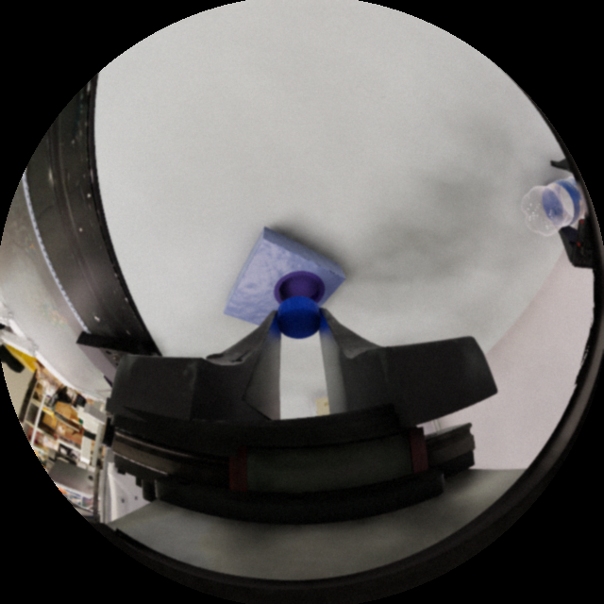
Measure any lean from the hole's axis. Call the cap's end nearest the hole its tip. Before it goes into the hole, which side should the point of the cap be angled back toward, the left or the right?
It should be angled back toward the left.
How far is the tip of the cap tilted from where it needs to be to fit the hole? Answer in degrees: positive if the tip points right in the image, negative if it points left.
+4°
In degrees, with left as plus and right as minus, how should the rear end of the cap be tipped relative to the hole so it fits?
-4°
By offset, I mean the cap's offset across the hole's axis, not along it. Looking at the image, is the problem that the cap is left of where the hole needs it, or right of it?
It's left of it.
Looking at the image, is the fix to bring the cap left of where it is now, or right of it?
The fix is to bring it right.
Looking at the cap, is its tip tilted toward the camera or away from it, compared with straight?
away
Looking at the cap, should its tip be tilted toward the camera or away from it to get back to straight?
toward
